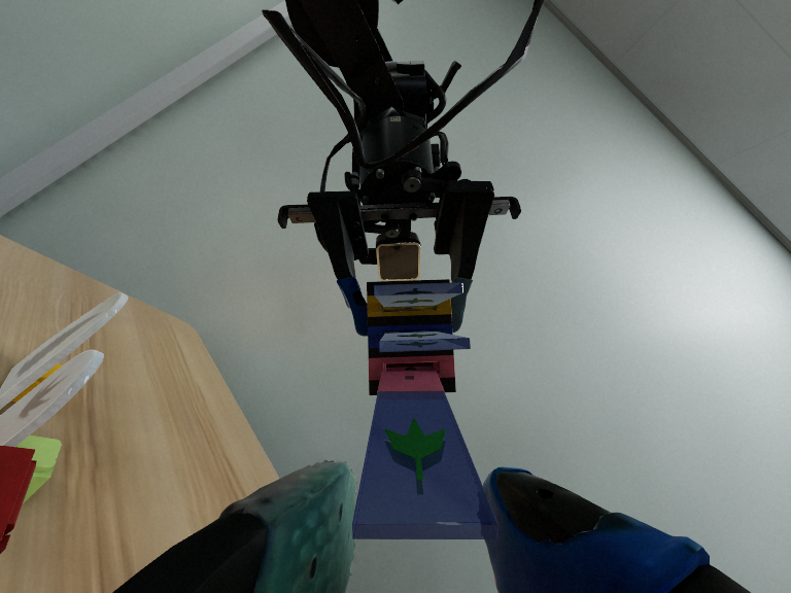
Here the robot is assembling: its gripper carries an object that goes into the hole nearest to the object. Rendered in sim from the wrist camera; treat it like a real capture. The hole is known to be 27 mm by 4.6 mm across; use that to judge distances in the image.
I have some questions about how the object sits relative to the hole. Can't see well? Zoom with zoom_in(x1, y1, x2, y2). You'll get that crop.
zoom_in(280, 300, 530, 550)
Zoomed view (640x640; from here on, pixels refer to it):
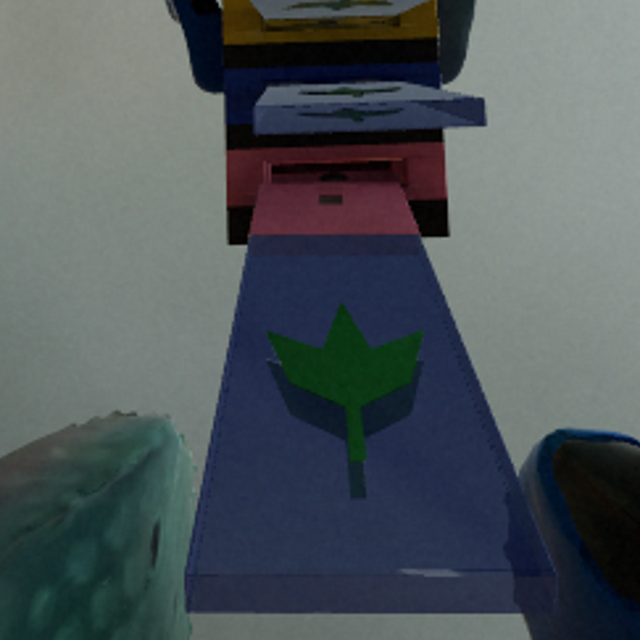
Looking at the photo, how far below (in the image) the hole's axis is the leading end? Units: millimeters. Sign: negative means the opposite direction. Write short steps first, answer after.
Leading end at (329, 191), hole at (337, 173)
Gap along the axis ≈ 9.6 mm
Pushed straight in, it lands at (326, 182)
Its miss has a component of 8.5 px down in the image
Scale that way ≈ 5.14 px/mm
Offset = 8.5 / 5.14 = 1.7 mm
=> 1.7
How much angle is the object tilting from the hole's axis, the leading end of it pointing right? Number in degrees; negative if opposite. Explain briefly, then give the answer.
Leading end at (329, 191)
50 mm back along its center line: (346, 360)
If it were straight, that would be at (352, 284)
The difference has a component of 6.1 px left
At about 9.22 px/mm, that's 6.1 / 9.22 = 0.7 mm
Its back end leans asin(0.7 / 50) = 1° that way, so its leading end points right
=> 1
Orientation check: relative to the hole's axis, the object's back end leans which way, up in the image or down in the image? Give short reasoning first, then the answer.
Leading end at (329, 191)
50 mm back along its center line: (346, 360)
If it were straight, that would be at (352, 284)
The difference has a component of 78.8 px down in the image
At about 9.64 px/mm, that's 78.8 / 9.64 = 8.2 mm
Its back end leans asin(8.2 / 50) = 9° that way, so its leading end points up in the image
=> down
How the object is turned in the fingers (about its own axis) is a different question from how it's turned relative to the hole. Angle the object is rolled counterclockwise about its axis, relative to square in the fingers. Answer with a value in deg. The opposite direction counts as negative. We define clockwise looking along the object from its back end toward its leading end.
0
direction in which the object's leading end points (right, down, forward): [0.01, -0.06, 1.00]
